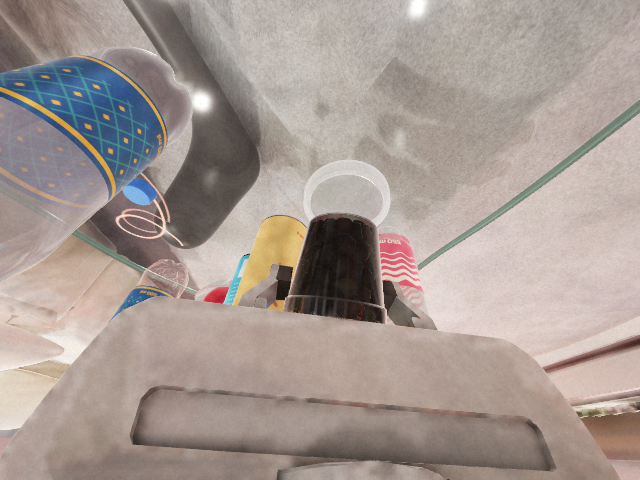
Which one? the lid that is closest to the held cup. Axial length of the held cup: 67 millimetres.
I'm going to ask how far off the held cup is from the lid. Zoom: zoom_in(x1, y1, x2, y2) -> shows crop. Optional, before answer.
zoom_in(230, 120, 470, 360)
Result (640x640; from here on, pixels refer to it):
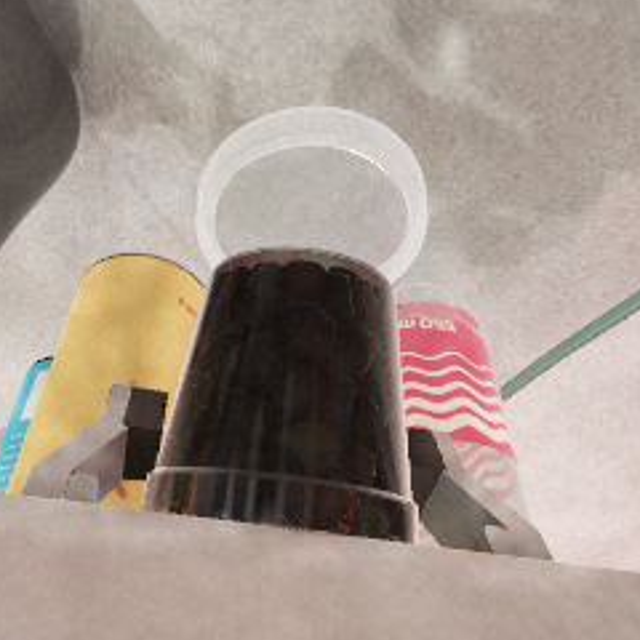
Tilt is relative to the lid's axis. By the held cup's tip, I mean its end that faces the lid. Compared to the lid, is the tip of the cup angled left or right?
Right.
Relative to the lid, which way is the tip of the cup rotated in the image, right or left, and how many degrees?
Right, 5 degrees
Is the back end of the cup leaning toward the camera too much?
No
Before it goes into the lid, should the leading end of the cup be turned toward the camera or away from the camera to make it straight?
away
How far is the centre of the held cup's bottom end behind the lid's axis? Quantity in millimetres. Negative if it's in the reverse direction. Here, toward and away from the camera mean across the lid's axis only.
+0.3
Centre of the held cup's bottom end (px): (300, 288)
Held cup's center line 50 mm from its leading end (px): (282, 473)
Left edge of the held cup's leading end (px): (209, 282)
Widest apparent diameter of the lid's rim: 202 px
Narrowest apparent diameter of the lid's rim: 156 px
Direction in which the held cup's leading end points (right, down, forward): [0.12, -0.93, 0.35]
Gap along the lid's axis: 23.3 mm
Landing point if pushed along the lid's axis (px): (300, 234)
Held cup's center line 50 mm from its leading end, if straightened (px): (299, 448)
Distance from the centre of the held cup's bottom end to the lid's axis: 2.8 mm
